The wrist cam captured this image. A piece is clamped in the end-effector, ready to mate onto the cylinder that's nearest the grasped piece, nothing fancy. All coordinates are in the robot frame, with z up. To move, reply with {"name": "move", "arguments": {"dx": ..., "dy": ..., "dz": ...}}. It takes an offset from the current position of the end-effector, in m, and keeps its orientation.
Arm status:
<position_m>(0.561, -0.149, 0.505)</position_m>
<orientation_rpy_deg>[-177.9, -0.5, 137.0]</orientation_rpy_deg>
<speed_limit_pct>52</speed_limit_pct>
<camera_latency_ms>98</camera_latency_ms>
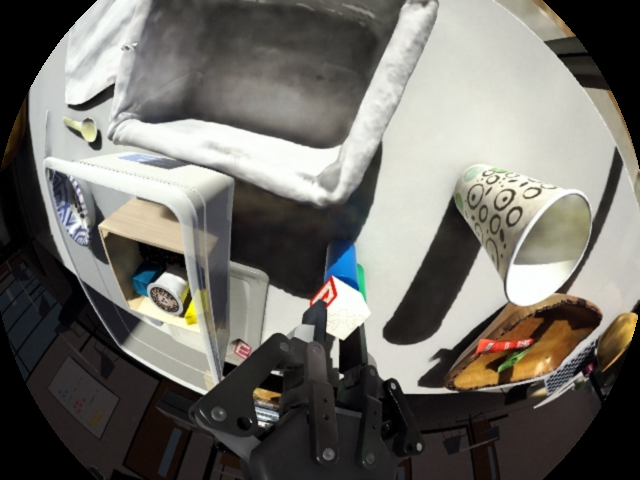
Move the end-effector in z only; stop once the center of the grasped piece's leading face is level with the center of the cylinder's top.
{"name": "move", "arguments": {"dx": 0.000, "dy": 0.000, "dz": -0.008}}
